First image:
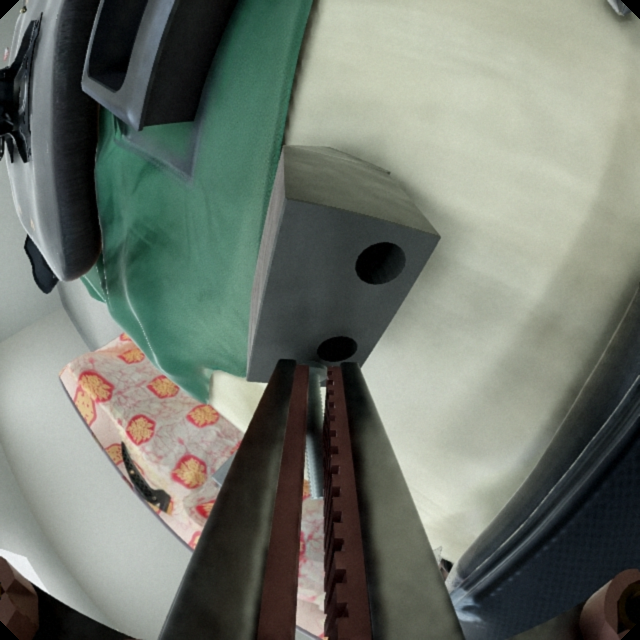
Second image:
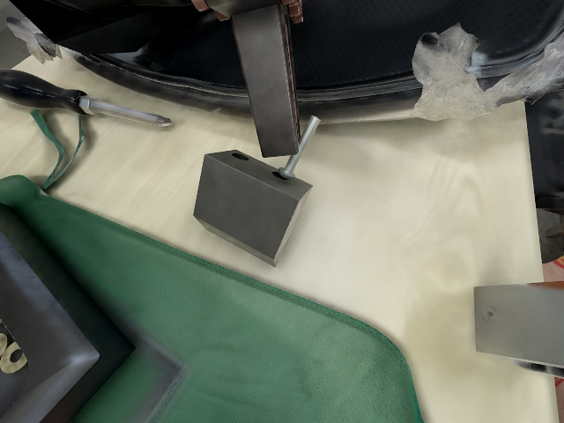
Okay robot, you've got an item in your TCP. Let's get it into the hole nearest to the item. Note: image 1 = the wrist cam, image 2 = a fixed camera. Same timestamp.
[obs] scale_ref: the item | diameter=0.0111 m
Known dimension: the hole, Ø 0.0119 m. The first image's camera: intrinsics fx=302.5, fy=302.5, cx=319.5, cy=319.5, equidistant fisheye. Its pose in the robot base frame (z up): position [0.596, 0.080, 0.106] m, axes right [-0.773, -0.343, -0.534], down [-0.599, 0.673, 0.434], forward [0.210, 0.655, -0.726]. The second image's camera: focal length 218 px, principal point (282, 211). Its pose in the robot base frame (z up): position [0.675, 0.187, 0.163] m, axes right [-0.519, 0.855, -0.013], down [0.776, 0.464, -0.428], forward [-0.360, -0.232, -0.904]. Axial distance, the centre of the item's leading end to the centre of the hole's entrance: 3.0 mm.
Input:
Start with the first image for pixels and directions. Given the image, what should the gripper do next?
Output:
Swing the item's rear end 7 degrees nearer to the camera, pivoting on its leading end. Shift the item 9 mm to the right and 2 mm nearer to the camera. Then push it straight in.
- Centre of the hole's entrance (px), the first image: (337, 349)
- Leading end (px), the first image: (307, 365)
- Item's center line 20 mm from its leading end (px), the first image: (314, 432)
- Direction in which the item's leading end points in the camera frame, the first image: [-0.11, -0.80, 0.59]
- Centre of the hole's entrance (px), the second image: (280, 175)
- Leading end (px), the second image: (284, 176)
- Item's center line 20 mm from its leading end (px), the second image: (300, 147)
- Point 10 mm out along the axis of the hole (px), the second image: (285, 161)
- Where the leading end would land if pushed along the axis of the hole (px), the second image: (283, 181)
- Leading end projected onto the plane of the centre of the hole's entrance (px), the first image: (307, 357)
